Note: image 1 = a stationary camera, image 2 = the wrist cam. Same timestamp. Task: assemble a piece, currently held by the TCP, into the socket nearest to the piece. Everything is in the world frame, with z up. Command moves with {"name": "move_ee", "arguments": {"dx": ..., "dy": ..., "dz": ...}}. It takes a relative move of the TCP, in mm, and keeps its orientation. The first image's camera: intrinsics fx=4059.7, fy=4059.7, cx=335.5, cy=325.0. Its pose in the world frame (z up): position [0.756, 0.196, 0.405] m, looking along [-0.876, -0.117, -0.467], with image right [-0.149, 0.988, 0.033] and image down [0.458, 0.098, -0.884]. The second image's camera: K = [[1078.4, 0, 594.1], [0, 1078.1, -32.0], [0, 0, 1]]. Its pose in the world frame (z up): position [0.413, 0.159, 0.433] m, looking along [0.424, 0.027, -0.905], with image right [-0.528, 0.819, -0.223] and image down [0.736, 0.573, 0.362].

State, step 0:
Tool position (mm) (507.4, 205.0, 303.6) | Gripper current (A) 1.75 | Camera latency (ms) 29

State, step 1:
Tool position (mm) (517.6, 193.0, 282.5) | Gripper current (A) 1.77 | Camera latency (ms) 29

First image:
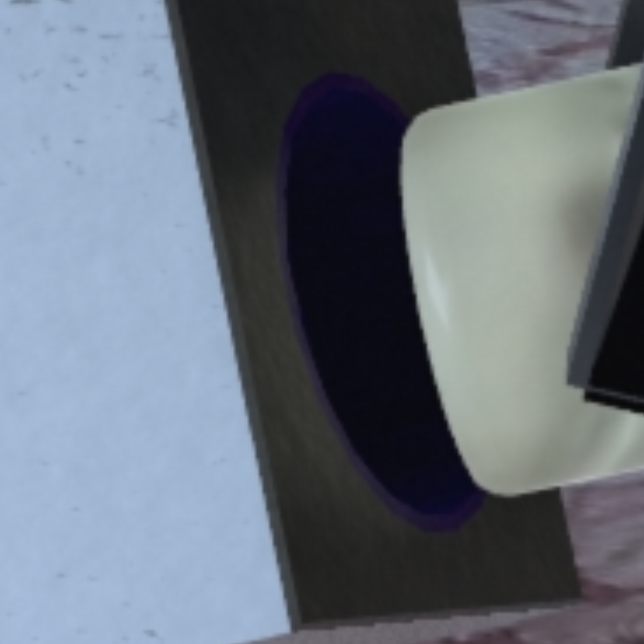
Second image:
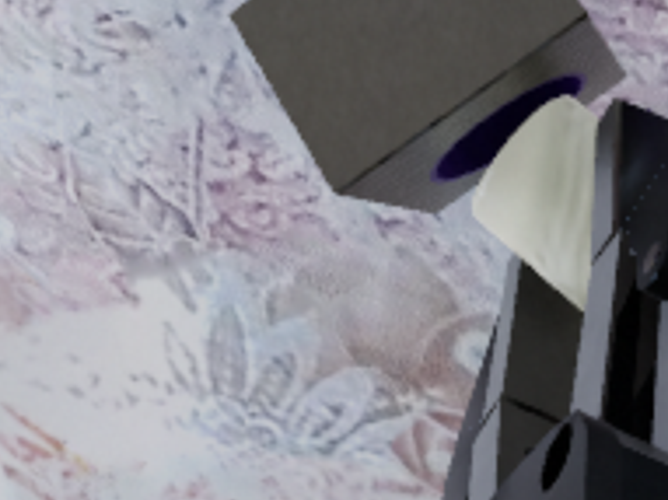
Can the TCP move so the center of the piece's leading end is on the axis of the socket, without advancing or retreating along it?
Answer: {"name": "move_ee", "arguments": {"dx": -1.7, "dy": -0.1, "dz": 0.7}}
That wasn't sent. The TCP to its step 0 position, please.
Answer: {"name": "move_ee", "arguments": {"dx": -10.2, "dy": 12.0, "dz": 21.1}}
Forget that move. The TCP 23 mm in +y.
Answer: {"name": "move_ee", "arguments": {"dx": 0.0, "dy": 23.0, "dz": 0.0}}
